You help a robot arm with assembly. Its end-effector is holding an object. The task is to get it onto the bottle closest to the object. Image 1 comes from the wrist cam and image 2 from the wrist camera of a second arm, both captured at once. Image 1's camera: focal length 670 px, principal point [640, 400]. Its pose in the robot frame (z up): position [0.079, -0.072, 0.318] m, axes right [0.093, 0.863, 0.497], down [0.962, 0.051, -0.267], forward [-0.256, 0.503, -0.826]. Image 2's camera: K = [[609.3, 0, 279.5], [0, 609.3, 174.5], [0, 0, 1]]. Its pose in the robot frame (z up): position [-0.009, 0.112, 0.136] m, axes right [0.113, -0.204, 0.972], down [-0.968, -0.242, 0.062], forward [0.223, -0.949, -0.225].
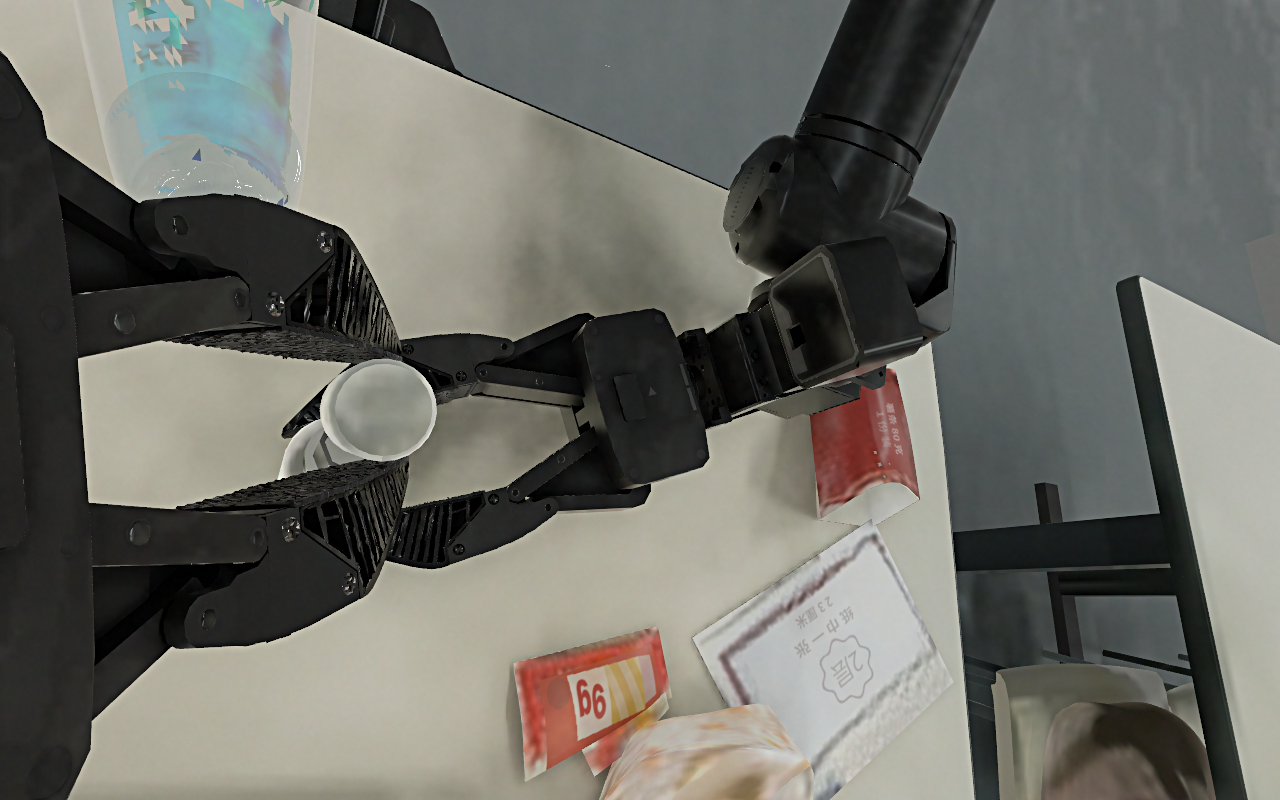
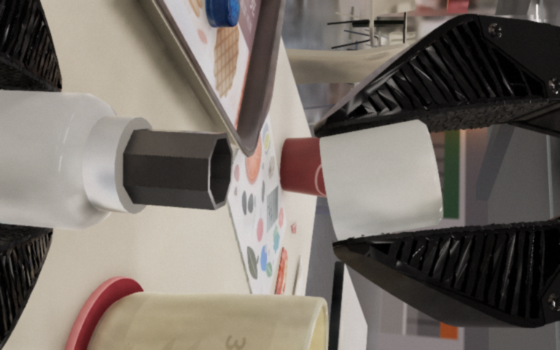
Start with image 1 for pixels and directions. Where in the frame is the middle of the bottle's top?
[356, 442]
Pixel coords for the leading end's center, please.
[370, 410]
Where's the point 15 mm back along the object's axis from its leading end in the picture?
[378, 410]
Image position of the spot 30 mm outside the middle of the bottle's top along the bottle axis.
[370, 420]
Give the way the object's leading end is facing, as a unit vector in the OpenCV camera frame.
[-0.50, 0.02, 0.87]
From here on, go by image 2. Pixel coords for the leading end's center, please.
[329, 189]
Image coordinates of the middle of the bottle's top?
[221, 171]
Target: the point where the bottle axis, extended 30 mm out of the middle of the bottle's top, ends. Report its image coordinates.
[331, 178]
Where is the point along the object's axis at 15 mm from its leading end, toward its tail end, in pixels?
[387, 178]
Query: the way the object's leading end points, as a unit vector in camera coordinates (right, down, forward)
[-0.97, 0.18, 0.15]
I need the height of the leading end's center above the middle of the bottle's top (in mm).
30
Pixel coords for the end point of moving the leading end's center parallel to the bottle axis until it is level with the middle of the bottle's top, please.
[219, 181]
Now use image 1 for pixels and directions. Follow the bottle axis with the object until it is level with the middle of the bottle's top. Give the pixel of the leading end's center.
[355, 433]
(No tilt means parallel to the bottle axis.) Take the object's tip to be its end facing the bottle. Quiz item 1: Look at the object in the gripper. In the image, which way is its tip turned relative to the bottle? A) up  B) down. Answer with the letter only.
A
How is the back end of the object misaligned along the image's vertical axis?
Tilted down
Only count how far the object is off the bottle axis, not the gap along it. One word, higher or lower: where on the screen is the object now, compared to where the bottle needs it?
higher
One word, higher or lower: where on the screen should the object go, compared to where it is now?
lower
